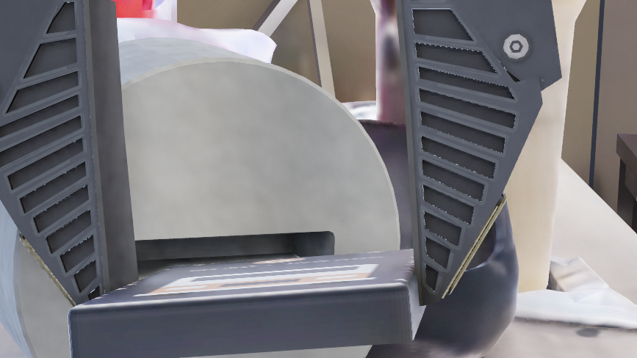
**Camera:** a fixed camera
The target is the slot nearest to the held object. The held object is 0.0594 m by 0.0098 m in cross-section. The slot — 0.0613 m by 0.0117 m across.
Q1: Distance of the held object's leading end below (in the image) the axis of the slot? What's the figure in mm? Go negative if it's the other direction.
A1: -0.7
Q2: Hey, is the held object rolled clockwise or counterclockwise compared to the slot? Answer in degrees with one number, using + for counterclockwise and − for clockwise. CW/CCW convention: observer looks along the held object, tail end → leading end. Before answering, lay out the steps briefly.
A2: Across its leading end, its midline runs from (296, 257) to (299, 300)
Matched to the slot, that would run from (298, 257) to (297, 300)
So it's rolled about 6° counterclockwise
So: 6
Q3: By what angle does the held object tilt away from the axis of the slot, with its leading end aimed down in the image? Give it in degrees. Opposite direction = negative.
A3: 9
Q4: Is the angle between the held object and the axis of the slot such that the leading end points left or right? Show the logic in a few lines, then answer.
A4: Leading end at (298, 278)
50 mm back along its center line: (269, 299)
If it were straight, that would be at (390, 337)
The difference has a component of 109.1 px left
At about 4.71 px/mm, that's 109.1 / 4.71 = 23.2 mm
Its tail end leans asin(23.2 / 50) = 28° that way, so its leading end points right
So: Right
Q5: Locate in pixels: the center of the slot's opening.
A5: (215, 260)
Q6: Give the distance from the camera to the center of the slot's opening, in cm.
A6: 40.2 cm
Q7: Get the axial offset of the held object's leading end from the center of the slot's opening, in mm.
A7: 25.9
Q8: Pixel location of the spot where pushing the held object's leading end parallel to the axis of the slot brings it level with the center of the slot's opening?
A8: (258, 253)
